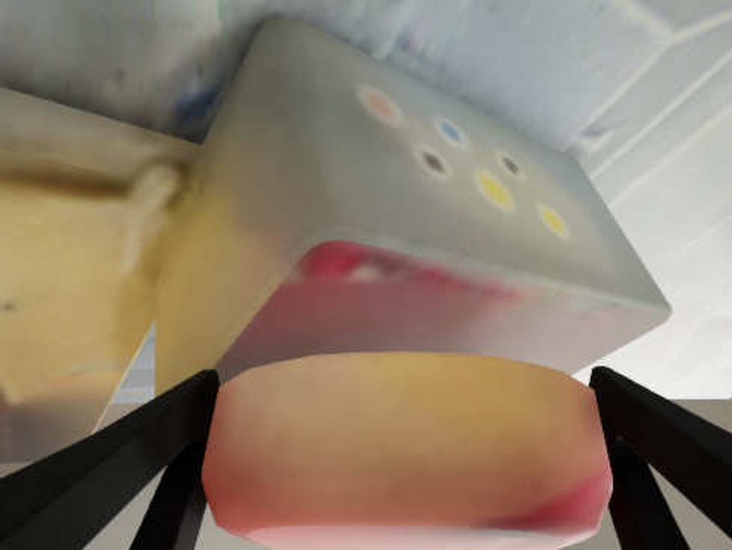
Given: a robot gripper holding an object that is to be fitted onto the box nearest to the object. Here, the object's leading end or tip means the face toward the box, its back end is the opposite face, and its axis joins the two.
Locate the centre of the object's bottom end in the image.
(404, 444)

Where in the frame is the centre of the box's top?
(433, 373)

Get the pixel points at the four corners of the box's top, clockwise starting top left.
(316, 224), (684, 314), (478, 429), (146, 441)

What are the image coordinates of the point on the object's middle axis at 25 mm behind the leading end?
(404, 539)

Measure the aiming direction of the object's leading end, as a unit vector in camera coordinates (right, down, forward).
[0.02, -0.83, 0.55]

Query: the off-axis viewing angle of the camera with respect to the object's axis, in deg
76 deg

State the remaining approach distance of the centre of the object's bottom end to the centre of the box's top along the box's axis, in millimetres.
17 mm

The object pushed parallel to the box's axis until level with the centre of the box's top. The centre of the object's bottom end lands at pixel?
(390, 390)

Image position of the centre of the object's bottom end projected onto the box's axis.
(450, 427)

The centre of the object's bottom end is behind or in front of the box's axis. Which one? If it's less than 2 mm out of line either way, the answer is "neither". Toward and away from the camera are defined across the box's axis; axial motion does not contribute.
behind

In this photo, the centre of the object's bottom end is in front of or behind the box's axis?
behind

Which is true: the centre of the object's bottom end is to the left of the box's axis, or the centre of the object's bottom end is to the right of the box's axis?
left

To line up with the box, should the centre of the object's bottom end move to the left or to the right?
right

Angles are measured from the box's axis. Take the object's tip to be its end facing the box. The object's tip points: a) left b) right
b

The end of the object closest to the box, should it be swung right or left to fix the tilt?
It should be swung left.
